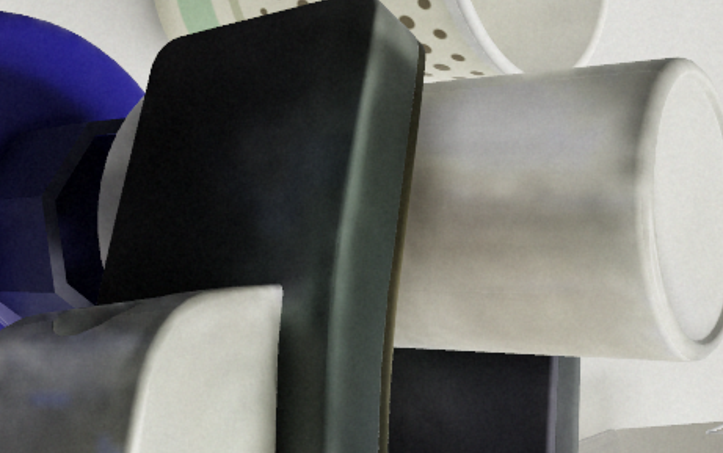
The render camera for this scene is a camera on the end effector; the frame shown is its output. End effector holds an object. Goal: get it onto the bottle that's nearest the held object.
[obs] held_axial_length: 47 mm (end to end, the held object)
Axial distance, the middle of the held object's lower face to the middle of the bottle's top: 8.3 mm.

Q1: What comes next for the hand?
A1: Swing the object's back end 4 degrees closer to the camera, pivoting on its leading end. Shift the object 2 mm closer to the camera. Then push it straight on.

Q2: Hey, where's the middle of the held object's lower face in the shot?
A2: x=211, y=220

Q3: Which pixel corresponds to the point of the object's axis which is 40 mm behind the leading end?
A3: x=606, y=209

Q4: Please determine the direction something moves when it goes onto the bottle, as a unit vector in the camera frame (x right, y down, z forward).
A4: [-0.77, 0.08, 0.64]

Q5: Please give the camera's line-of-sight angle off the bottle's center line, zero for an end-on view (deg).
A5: 39 degrees

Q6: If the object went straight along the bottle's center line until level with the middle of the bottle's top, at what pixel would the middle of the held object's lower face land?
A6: x=156, y=222
